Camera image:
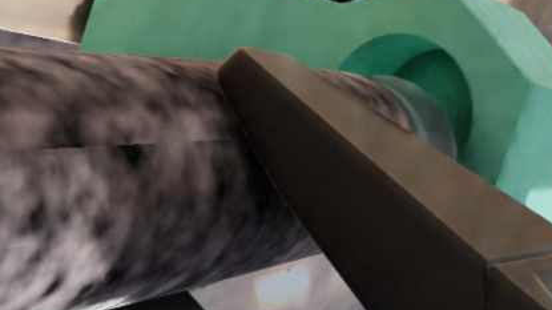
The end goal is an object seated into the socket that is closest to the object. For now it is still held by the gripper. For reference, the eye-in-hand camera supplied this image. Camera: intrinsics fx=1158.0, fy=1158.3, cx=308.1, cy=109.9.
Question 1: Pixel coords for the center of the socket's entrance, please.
(396, 112)

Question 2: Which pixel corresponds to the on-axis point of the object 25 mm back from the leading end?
(304, 159)

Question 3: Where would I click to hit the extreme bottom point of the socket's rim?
(384, 193)

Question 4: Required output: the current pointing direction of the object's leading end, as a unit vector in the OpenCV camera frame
[0.46, 0.00, 0.89]

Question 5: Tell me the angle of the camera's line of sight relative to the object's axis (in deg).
23.8°

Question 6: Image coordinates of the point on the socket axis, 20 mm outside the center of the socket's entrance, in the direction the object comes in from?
(333, 101)

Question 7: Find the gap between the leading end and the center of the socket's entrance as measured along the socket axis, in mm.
3.6 mm

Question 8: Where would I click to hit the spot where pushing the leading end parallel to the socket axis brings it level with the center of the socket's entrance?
(395, 154)

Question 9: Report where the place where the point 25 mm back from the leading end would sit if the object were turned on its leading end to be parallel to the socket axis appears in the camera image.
(300, 144)

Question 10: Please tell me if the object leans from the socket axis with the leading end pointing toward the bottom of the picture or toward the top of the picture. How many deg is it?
up, 4.1°

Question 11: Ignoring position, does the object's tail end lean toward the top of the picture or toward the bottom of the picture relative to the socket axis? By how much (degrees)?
down, 4.1°

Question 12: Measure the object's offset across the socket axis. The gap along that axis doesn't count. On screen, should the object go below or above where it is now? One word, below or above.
above

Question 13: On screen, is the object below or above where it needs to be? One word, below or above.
below

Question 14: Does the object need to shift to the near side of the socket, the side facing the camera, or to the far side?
far

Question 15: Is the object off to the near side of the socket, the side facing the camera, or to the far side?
near

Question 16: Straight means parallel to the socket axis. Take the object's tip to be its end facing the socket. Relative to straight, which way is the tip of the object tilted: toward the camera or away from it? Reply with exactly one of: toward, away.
away

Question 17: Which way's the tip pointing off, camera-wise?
Away from the camera.
